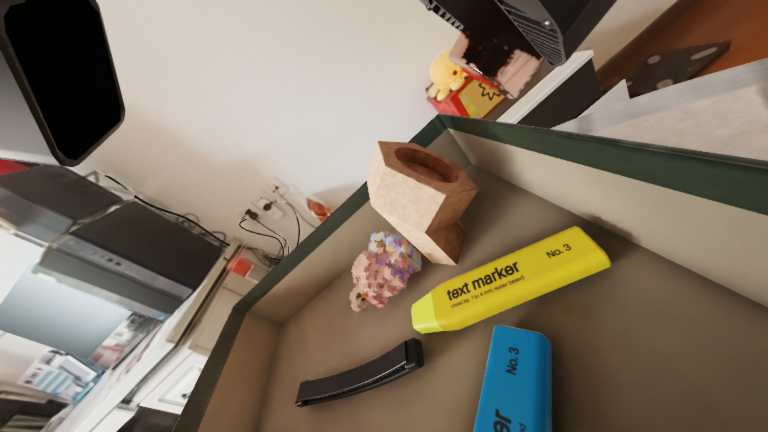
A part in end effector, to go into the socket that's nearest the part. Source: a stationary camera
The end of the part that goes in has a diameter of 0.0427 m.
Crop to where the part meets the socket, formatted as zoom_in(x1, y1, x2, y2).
zoom_in(300, 10, 530, 240)
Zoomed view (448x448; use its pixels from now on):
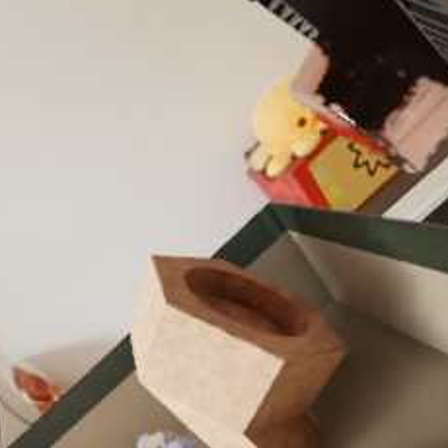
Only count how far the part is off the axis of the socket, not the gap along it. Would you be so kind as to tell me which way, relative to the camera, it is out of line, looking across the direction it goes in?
Away from the camera
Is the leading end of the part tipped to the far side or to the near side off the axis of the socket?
Near side
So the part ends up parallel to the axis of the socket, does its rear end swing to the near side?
Yes
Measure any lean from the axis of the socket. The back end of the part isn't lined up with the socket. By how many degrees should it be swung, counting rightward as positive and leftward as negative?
-8.0°
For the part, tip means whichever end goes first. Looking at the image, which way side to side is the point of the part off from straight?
Left
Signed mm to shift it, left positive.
6.3 mm
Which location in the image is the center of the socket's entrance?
(247, 299)
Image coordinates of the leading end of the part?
(350, 134)
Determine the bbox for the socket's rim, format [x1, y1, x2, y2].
[183, 267, 309, 336]
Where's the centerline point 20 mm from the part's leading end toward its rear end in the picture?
(403, 53)
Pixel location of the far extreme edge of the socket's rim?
(256, 282)
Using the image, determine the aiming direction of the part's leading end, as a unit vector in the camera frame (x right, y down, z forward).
[-0.46, 0.72, 0.52]
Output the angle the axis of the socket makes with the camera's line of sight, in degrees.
71.7°
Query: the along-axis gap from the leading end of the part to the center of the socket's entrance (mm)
53.2 mm
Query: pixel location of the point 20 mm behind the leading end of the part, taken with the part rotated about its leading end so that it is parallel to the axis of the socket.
(394, 47)
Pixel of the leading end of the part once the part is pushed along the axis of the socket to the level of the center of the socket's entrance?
(265, 304)
